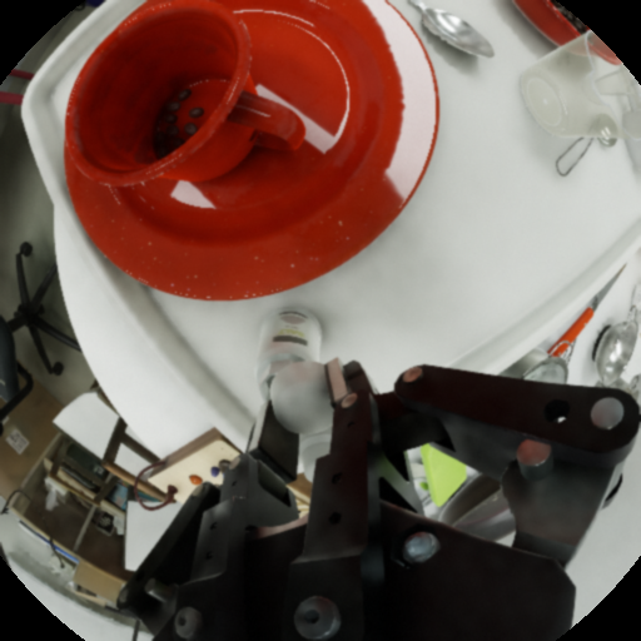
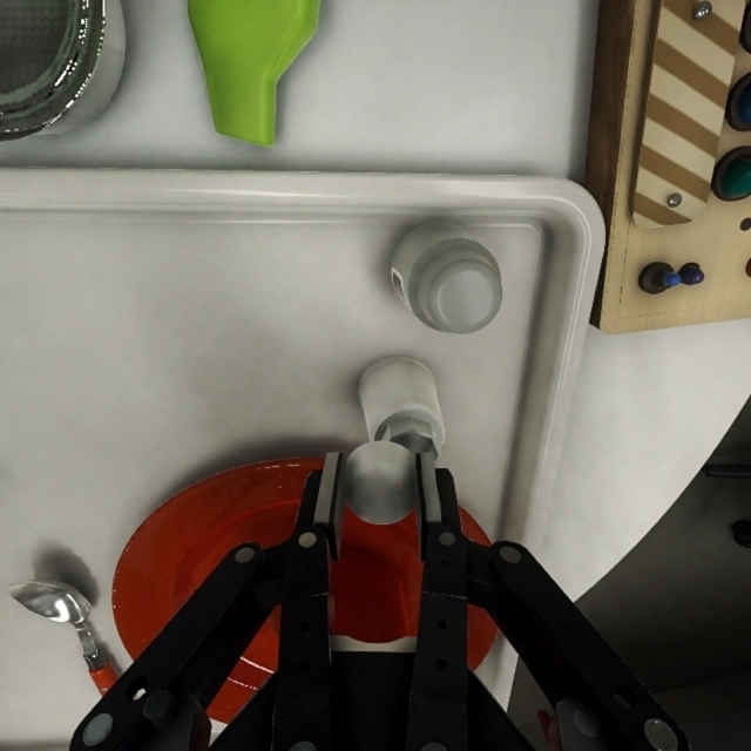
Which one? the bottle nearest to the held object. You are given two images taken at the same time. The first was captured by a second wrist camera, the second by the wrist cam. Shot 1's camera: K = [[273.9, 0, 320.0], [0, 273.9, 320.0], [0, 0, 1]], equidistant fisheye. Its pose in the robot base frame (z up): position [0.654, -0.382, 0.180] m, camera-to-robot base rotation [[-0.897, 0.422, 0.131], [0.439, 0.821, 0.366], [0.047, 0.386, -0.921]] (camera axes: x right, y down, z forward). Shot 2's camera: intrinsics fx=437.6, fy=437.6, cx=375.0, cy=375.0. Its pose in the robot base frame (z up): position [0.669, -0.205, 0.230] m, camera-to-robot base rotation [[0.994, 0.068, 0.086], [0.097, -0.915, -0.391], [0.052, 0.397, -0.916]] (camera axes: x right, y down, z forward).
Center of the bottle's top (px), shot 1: (284, 392)
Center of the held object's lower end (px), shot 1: (305, 391)
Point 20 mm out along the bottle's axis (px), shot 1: (281, 418)
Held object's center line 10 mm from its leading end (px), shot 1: (307, 404)
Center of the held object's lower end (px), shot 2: (381, 474)
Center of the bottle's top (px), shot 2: (411, 455)
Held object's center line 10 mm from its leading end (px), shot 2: (381, 489)
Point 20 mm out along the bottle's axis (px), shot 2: (418, 483)
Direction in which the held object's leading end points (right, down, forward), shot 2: [0.04, -0.35, 0.93]
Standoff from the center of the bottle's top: 10.9 mm
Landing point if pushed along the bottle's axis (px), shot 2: (380, 459)
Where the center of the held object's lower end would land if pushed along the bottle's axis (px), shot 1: (305, 377)
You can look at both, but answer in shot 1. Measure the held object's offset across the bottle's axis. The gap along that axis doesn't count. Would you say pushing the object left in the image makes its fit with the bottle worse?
No
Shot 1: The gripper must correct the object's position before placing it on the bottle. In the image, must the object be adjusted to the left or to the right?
To the left
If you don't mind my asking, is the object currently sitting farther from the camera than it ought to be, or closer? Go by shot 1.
closer
